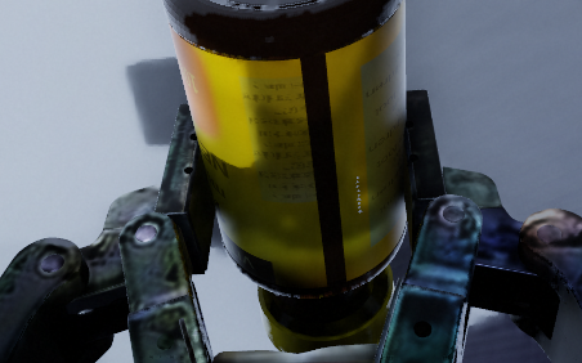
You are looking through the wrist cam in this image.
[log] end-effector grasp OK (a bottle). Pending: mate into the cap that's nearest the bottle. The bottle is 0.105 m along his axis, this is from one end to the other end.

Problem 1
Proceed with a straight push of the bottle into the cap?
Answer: Yes. It's lined up and straight, so push it straight in.
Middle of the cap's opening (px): (325, 282)
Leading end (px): (321, 278)
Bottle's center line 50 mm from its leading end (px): (305, 153)
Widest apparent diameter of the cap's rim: 126 px
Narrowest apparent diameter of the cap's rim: 100 px
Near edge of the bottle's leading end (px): (328, 322)
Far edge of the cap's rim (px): (318, 235)
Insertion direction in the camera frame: [0.09, 0.78, 0.61]
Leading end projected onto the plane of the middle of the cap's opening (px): (322, 281)
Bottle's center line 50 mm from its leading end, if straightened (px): (302, 150)
